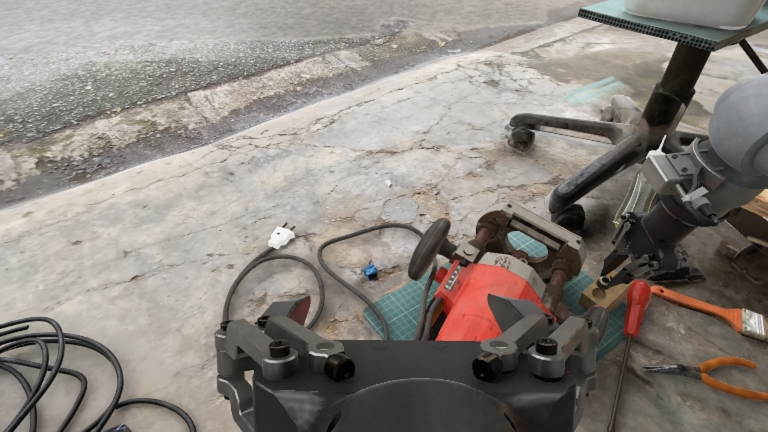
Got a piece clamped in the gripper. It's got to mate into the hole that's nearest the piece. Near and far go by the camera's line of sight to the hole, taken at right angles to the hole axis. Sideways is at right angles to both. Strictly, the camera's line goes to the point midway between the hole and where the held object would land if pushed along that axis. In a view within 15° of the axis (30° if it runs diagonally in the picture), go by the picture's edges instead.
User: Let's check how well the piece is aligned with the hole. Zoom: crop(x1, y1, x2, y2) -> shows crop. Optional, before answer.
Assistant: crop(560, 240, 660, 340)
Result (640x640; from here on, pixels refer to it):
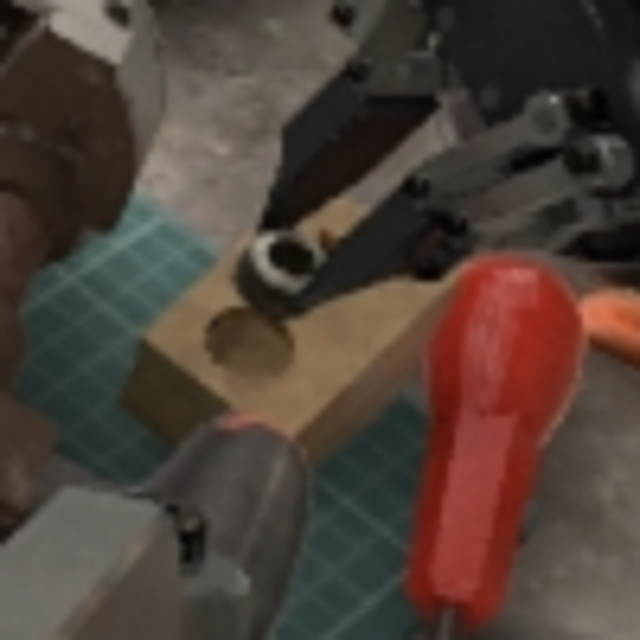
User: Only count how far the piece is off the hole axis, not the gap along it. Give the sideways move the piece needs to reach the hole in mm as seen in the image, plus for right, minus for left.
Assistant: -2.4 mm
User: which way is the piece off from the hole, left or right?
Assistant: right
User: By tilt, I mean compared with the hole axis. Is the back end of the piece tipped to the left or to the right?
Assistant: right
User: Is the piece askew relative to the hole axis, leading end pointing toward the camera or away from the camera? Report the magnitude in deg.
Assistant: Can't tell exactly from this view: probably between 24.0 degrees toward and 8.0 degrees away. A closer look or another angle would help.
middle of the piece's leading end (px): (274, 285)
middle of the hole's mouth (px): (249, 342)
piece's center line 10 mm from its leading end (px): (287, 264)
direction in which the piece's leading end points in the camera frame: [0.10, 0.62, 0.78]
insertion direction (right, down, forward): [0.30, 0.56, 0.77]
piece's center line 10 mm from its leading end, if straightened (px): (279, 266)
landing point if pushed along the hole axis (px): (261, 339)
